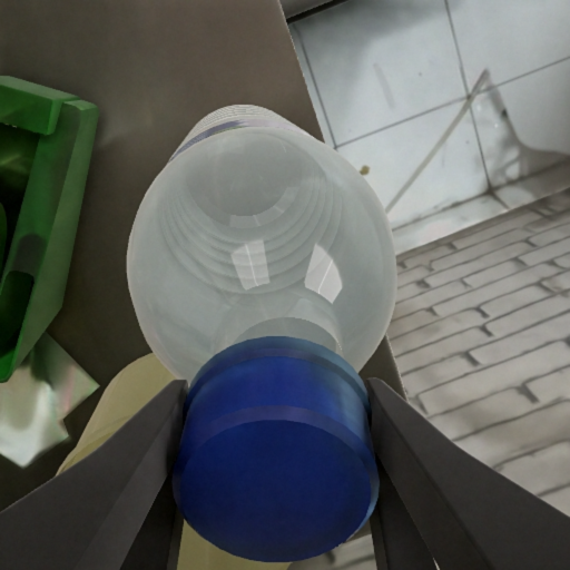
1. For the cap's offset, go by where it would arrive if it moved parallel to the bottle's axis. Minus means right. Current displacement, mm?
3 mm
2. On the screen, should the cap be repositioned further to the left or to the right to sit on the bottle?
It should be repositioned further to the right.
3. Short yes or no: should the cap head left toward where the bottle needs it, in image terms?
No
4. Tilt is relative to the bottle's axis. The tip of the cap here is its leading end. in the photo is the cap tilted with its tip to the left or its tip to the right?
right
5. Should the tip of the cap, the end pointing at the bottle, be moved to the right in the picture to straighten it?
No
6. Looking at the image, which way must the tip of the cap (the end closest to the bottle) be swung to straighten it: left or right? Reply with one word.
left
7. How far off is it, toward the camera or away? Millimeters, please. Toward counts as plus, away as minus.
-2 mm
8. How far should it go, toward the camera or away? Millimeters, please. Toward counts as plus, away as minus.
+2 mm
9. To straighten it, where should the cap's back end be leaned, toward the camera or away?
It should be leaned toward the camera.
